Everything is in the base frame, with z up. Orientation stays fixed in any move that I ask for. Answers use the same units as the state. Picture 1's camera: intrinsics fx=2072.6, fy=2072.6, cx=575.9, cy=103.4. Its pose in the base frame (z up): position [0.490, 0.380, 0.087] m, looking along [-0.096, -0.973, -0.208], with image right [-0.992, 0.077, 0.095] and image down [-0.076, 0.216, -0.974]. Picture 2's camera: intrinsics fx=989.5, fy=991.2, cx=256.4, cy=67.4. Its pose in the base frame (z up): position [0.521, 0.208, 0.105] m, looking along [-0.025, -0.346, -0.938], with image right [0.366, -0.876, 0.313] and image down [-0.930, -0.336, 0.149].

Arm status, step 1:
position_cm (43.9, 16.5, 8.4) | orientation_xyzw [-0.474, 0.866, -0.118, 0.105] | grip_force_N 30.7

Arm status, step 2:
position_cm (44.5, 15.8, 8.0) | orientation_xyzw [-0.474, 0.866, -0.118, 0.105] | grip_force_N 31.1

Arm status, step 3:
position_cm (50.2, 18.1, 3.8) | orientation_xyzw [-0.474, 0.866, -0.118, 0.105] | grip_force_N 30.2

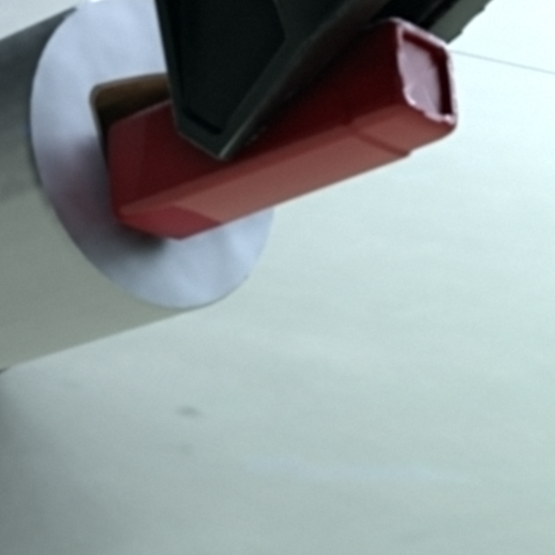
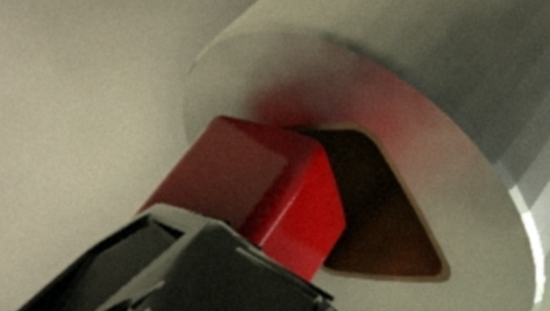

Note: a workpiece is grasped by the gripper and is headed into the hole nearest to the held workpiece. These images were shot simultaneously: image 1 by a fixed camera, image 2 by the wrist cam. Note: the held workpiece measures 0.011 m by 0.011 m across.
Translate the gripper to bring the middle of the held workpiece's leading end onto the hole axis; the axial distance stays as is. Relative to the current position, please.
(-0.2, -0.4, 0.3)
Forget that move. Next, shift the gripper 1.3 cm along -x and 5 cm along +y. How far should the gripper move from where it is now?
(-1.3, 5.0, 0.0)
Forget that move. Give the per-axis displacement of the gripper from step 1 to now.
(6.3, 1.6, -4.6)
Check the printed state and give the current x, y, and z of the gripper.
(50.2, 18.1, 3.8)
